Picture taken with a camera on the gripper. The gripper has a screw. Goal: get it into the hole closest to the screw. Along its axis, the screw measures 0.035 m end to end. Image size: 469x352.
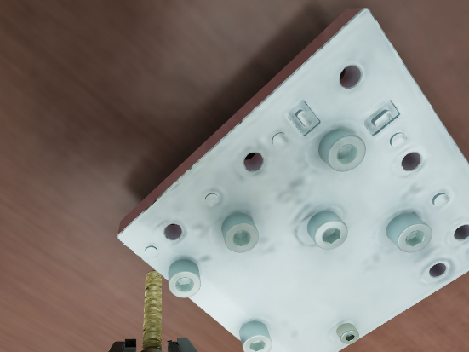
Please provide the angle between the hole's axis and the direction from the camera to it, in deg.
29

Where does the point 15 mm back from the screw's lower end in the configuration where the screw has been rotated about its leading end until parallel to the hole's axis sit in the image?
(152, 306)

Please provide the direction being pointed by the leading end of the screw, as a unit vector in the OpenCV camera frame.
[-0.01, -0.58, 0.81]

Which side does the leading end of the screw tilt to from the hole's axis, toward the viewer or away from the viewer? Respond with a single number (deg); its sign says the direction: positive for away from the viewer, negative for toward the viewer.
-8

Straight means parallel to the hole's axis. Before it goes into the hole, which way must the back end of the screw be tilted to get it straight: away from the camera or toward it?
The back end must be tilted 8° toward the camera.

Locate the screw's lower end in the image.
(153, 274)

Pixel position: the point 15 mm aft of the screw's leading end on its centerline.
(152, 311)

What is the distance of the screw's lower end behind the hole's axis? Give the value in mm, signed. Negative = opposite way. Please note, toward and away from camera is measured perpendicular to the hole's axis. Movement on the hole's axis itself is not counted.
-2

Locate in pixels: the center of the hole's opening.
(173, 232)

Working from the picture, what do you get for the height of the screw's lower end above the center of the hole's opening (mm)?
30

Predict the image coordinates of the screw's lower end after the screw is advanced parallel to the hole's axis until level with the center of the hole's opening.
(154, 227)

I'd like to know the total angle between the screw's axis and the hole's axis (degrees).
8
